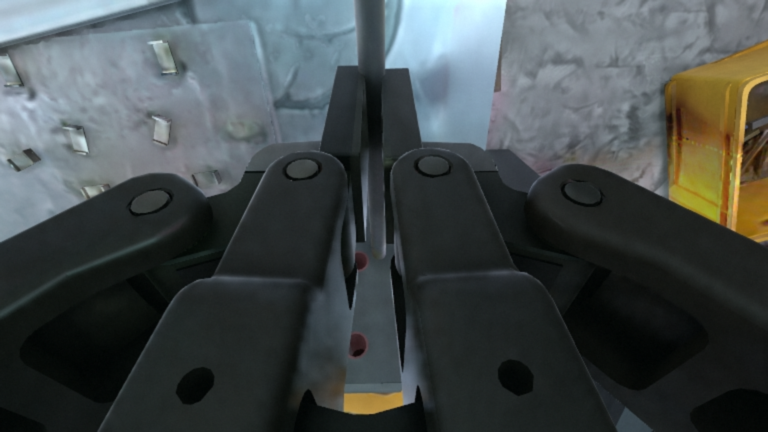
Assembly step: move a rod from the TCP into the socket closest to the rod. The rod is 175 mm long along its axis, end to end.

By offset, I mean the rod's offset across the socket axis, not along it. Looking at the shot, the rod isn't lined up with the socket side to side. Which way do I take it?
Left

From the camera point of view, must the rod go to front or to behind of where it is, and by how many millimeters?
To front, 2.0 mm

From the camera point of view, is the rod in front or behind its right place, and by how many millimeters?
Behind, 2.0 mm

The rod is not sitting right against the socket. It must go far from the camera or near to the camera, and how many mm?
Near to the camera, by 2.0 mm.
